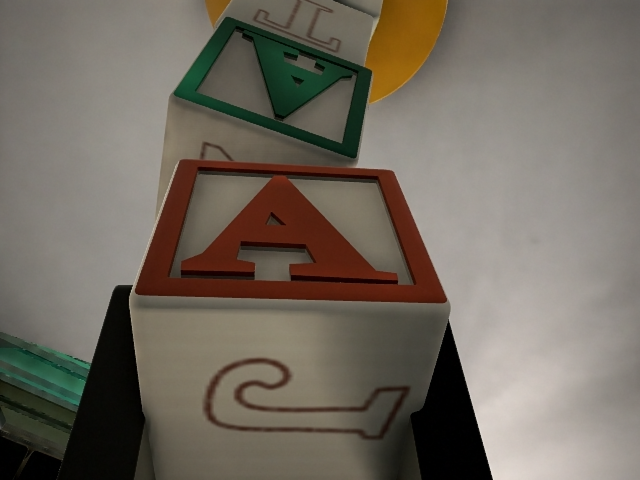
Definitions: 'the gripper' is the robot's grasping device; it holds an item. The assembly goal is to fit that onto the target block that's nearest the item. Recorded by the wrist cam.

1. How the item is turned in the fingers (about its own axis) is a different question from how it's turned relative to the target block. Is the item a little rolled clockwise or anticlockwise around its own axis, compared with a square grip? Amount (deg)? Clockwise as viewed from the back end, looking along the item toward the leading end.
2° clockwise

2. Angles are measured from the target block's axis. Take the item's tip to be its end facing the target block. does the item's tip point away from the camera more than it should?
yes

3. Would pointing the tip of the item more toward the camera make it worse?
No

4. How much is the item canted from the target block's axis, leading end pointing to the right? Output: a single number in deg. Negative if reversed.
-9

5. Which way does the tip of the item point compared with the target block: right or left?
Left

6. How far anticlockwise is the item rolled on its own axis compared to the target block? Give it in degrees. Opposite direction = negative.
12

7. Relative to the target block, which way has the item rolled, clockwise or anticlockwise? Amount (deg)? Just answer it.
12° anticlockwise

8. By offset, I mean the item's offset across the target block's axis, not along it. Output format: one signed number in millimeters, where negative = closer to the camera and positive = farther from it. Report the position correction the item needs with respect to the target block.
3

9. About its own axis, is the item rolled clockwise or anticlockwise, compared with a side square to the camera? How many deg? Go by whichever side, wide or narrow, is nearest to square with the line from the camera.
4° clockwise

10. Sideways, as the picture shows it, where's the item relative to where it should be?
Too far right

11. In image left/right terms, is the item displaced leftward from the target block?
No
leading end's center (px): (282, 252)
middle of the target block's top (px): (245, 200)
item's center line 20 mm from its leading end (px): (285, 345)
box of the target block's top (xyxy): [150, 93, 360, 282]
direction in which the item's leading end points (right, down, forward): [-0.07, -0.54, 0.84]
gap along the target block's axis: 11 mm
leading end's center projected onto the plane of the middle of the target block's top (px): (296, 205)
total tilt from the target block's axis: 17°
